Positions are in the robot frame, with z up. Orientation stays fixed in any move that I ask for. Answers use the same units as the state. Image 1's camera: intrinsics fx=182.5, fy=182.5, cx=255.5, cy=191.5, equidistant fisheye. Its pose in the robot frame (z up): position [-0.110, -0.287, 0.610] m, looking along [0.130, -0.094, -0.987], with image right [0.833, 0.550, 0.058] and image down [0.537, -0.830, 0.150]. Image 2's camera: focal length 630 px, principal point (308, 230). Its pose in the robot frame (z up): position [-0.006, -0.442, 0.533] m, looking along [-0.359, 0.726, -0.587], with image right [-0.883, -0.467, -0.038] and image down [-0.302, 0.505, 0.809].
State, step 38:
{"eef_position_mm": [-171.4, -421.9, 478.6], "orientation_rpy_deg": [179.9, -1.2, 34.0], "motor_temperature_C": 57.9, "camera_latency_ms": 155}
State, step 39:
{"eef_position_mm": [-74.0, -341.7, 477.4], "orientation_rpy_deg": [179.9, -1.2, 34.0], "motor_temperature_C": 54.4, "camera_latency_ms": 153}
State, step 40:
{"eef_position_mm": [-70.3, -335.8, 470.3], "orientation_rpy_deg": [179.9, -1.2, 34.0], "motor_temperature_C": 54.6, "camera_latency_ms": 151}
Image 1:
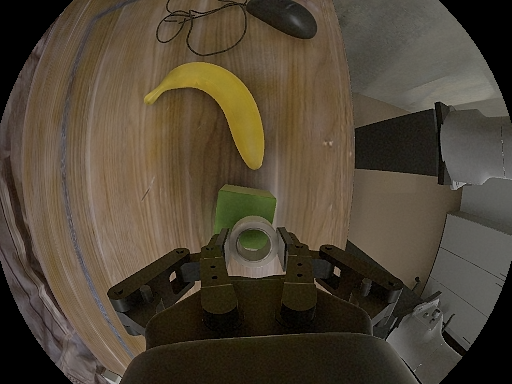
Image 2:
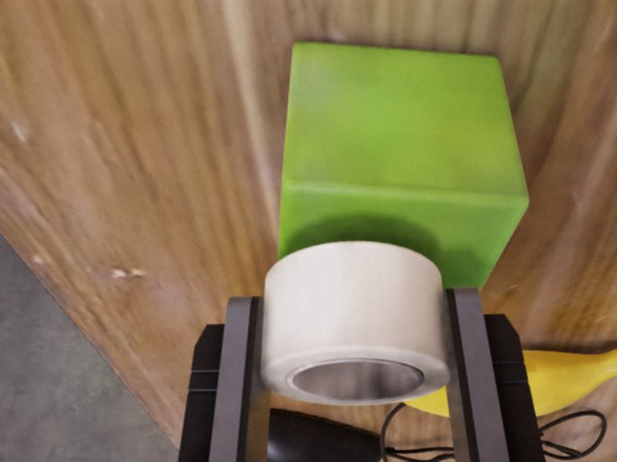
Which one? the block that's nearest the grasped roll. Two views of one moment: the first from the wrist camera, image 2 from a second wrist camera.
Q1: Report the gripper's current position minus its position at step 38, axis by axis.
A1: [101.1, 86.1, -8.3]

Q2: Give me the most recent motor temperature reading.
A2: 54.6 C

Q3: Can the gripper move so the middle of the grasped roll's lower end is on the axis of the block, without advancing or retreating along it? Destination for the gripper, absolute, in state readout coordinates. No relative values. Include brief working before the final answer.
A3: Now at [-70.3, -335.8, 470.3]
Move by [-12.5, 3.9, 0.0]
x: -70.3 - 12.5 = -82.8
y: -335.8 + 3.9 = -331.9
z: 470.3 + 0.0 = 470.3
Final answer: [-82.8, -331.9, 470.3]
